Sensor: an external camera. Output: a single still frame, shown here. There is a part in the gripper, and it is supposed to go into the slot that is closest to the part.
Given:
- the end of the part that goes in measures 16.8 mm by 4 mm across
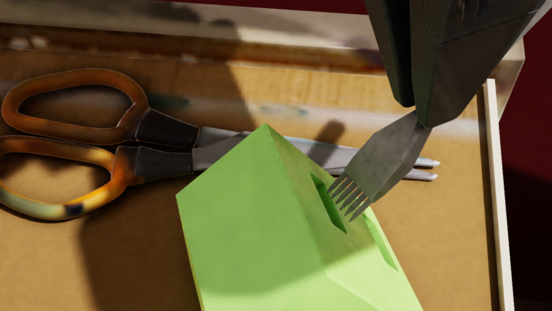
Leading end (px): [337, 207]
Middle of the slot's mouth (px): [328, 202]
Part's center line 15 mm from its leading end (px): [376, 167]
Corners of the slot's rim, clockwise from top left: [308, 170], [324, 182], [348, 235], [332, 223]
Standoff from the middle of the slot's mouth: 1.5 mm
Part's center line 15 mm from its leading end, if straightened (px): [381, 174]
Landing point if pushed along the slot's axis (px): [333, 210]
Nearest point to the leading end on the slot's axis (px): [332, 199]
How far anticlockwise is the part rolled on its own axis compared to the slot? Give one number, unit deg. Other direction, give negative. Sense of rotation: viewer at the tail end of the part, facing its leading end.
-6
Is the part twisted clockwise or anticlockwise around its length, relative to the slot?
Clockwise
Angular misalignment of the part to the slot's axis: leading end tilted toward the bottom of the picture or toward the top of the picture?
Down
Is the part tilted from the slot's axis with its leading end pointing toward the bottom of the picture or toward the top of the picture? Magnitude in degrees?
9° down
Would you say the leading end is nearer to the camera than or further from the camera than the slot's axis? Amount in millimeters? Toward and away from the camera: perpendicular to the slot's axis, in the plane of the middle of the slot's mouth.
0.8 mm nearer
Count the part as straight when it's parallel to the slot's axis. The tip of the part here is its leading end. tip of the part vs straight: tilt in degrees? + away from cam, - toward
-8°
